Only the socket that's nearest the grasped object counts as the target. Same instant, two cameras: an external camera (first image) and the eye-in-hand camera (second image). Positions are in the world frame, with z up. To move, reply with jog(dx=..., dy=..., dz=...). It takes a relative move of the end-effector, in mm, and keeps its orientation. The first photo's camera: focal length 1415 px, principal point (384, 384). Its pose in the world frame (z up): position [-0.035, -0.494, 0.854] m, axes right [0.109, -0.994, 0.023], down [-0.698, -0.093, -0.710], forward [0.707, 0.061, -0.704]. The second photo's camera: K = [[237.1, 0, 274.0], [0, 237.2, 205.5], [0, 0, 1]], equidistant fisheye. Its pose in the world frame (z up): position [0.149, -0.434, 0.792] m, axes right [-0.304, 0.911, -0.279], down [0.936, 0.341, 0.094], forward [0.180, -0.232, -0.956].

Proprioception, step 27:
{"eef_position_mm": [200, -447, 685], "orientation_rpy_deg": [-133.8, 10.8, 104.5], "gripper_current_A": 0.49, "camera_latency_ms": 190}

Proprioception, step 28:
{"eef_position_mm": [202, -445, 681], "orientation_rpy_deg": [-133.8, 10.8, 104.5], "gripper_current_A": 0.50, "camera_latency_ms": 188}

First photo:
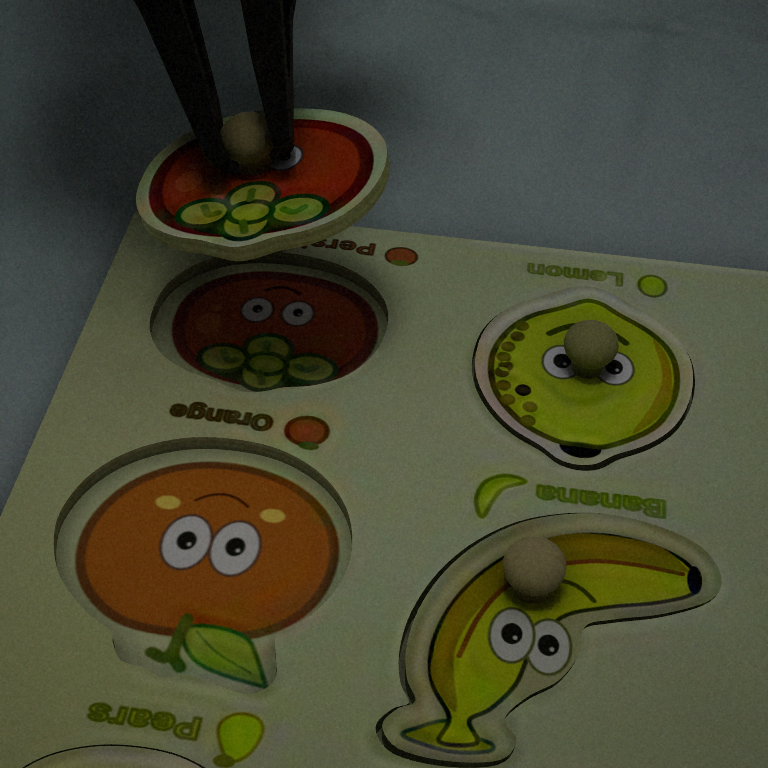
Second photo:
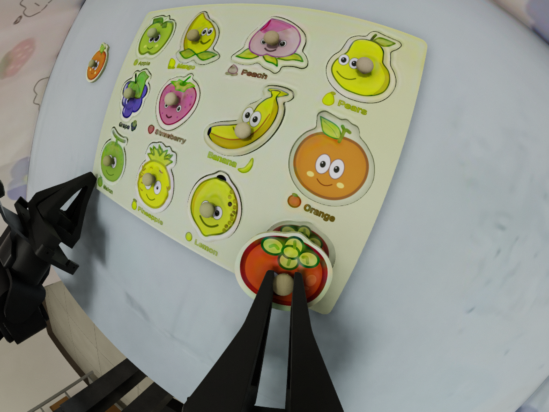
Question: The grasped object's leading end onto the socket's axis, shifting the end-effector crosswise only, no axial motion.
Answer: jog(dx=2, dy=1, dz=0)
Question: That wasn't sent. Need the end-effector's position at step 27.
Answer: [200, -447, 685]
